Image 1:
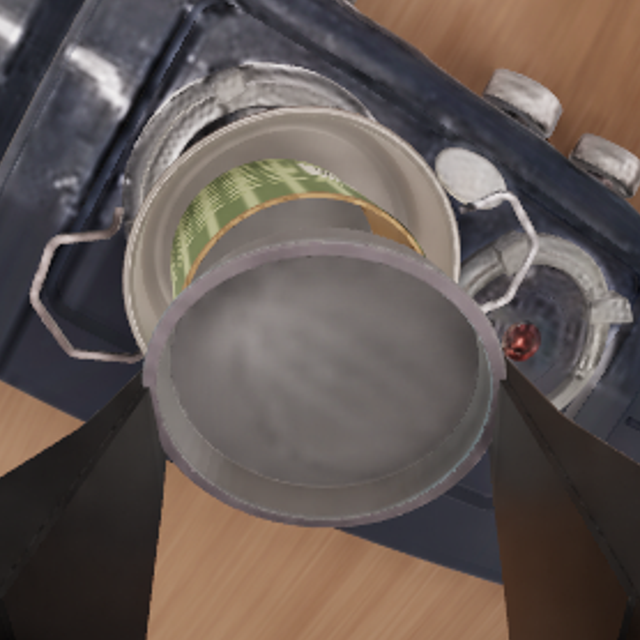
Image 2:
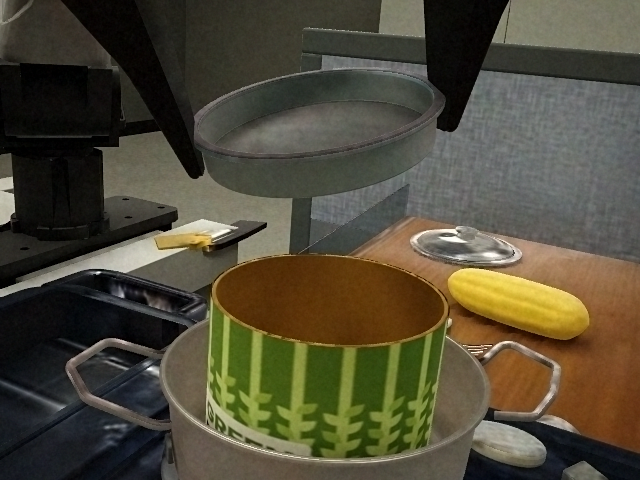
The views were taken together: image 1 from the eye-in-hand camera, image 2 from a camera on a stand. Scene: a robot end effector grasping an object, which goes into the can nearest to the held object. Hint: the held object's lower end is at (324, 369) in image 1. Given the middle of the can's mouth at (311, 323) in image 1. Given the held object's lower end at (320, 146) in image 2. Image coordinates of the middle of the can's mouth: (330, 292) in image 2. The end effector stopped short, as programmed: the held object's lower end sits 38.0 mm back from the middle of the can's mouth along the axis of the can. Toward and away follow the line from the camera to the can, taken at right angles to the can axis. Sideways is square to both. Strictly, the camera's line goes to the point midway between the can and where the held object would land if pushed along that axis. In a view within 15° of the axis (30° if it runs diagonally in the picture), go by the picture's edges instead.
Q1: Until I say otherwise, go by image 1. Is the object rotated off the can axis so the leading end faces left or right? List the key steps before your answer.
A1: Leading end at (324, 369)
10 mm back along its center line: (323, 403)
If it were straight, that would be at (336, 393)
The difference has a component of 16.2 px left
At about 5.78 px/mm, that's 16.2 / 5.78 = 2.8 mm
Its back end leans asin(2.8 / 10) = 16° that way, so its leading end points right
Answer: right
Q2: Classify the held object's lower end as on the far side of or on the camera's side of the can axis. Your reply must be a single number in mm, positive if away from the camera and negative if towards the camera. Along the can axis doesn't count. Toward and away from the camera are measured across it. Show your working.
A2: Image 1: leading end at (324, 369), can at (311, 323)
Image 2: leading end at (320, 146), can at (330, 292)
Let g be the gap along the axis, d the offset away from image 1's camera, and s the offset to the right in image 1
s ≈ -2.1 mm
In image 1 it looks 8.8 mm out along the axis: 0.41 g + 0.91 d + 0.01 s = 8.8
In image 2 it looks 37.0 mm out along the axis: 0.93 g - 0.32 d + 0.21 s = 37.0
Solving: g = 37.7 mm, d = -7.3 mm
Answer: -7.3
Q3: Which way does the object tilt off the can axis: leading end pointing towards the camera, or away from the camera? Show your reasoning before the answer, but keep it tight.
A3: Leading end at (324, 369)
10 mm back along its center line: (323, 403)
If it were straight, that would be at (336, 393)
The difference has a component of 3.9 px away from the camera
At about 4.96 px/mm, that's 3.9 / 4.96 = 0.8 mm
Its back end leans asin(0.8 / 10) = 5° that way, so its leading end points towards the camera
Answer: towards
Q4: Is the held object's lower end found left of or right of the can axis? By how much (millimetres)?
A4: left, 2.1 mm
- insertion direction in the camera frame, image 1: [-0.16, -0.21, 0.97]
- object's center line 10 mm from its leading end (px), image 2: (314, 109)
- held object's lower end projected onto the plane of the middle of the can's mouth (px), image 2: (310, 284)
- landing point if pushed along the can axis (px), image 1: (289, 302)
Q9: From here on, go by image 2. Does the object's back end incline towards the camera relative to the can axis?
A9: yes
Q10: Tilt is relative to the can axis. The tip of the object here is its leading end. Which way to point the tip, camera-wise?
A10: Toward the camera.
